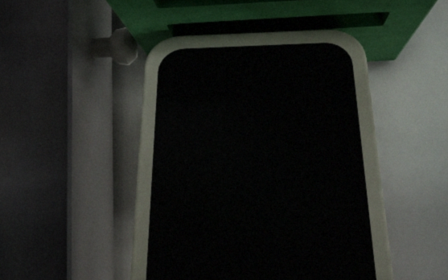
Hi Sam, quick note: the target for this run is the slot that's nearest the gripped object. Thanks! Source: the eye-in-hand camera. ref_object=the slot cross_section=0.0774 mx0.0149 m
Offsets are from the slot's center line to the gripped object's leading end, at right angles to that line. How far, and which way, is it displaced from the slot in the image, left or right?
8.5 mm left

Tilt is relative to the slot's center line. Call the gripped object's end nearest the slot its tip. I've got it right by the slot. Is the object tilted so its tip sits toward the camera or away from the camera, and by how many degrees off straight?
Tip away from the camera, 16°
